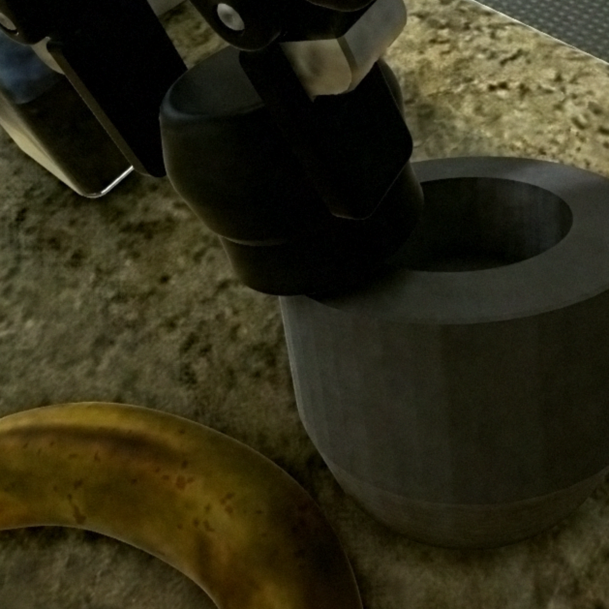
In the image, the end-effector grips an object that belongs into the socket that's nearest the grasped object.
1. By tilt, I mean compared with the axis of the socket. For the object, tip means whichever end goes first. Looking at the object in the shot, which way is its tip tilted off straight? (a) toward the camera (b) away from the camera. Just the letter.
b
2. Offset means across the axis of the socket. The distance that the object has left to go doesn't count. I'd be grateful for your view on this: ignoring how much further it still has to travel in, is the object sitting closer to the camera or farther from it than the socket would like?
closer
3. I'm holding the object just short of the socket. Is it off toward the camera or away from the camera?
It's off toward the camera.
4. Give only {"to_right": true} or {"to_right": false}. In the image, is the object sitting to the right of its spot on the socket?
{"to_right": false}
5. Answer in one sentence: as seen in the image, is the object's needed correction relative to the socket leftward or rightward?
Its needed correction is rightward.
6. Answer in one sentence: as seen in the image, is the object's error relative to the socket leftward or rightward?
Its error is leftward.
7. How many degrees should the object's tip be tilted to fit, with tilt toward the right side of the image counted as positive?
-11°
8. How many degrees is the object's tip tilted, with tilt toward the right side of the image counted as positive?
11°
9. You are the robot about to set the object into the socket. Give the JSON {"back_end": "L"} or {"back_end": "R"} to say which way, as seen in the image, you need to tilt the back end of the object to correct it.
{"back_end": "R"}
